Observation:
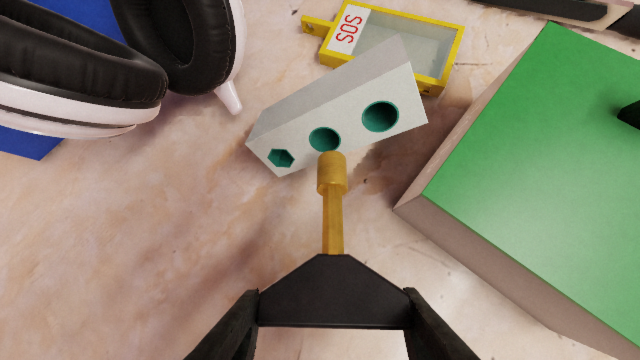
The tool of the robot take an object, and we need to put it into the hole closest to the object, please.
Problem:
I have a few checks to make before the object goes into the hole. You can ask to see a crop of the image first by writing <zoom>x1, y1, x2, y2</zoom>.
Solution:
<zoom>270, 80, 480, 290</zoom>
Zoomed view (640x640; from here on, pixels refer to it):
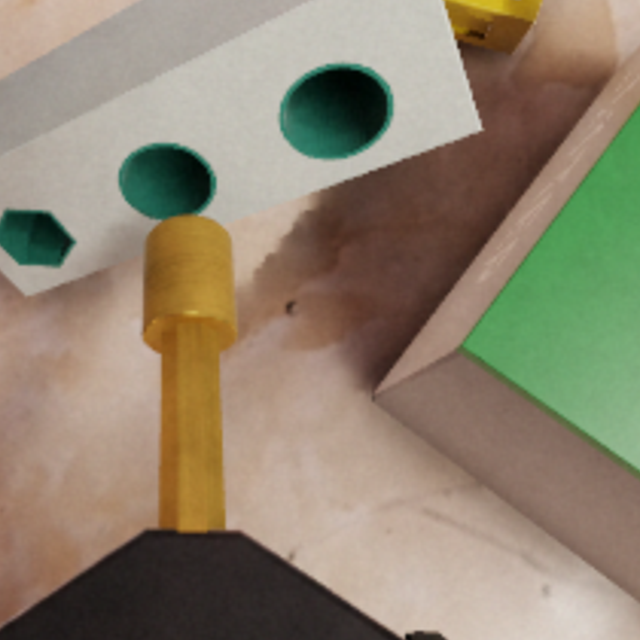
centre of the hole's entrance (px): [167, 184]
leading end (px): [188, 237]
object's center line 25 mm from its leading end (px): [189, 353]
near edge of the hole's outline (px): [171, 147]
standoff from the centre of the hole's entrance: 18.2 mm
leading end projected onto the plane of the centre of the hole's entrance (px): [195, 179]
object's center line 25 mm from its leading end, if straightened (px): [176, 337]
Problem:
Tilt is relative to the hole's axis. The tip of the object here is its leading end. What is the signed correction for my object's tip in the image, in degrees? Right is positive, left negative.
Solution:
6.4°
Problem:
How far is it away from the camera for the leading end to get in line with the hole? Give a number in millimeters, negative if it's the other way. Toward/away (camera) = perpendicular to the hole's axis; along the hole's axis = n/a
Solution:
2.3
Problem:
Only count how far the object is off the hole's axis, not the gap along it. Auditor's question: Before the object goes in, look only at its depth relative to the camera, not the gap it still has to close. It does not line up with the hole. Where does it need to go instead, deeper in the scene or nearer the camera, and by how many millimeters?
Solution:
Deeper in the scene, 2.3 mm
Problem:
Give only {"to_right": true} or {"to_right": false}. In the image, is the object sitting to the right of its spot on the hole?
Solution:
{"to_right": true}
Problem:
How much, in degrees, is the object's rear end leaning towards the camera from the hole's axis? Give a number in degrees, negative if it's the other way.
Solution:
-10.1
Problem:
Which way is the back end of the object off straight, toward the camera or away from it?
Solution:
Away from the camera, by 10.1°.
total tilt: 11.9 deg
